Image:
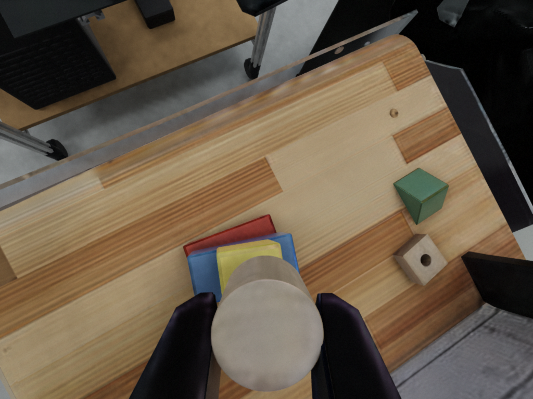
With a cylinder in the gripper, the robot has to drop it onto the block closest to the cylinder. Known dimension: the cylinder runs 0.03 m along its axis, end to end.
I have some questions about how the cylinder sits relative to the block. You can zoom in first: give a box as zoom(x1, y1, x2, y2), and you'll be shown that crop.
zoom(180, 220, 320, 360)
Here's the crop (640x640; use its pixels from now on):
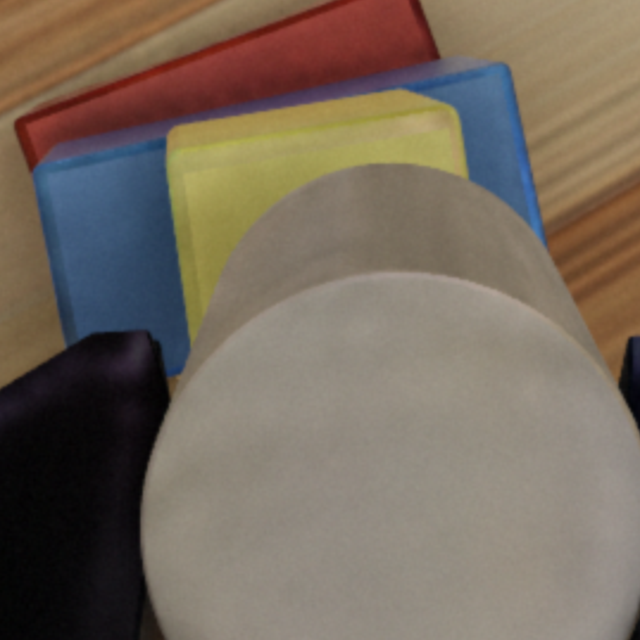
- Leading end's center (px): x=389, y=342
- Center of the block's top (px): x=336, y=272
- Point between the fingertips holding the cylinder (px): x=392, y=411
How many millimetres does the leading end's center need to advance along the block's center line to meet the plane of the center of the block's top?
Can't tell exactly from nearly end-on: probably 22 to 36 mm. A look from the side would help.
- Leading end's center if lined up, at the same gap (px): x=382, y=347
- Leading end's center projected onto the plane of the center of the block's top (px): x=341, y=268
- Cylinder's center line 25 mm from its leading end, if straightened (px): x=459, y=450
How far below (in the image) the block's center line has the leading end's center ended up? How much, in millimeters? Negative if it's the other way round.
-0.4
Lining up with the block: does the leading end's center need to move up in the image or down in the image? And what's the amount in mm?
Down, 0.4 mm
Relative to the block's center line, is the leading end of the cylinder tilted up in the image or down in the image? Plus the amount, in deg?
Up, 4.9 degrees
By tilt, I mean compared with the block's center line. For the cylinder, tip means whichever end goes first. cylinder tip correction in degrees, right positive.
-8.3
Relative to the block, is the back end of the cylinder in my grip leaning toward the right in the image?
No
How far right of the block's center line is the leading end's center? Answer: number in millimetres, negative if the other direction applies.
0.5
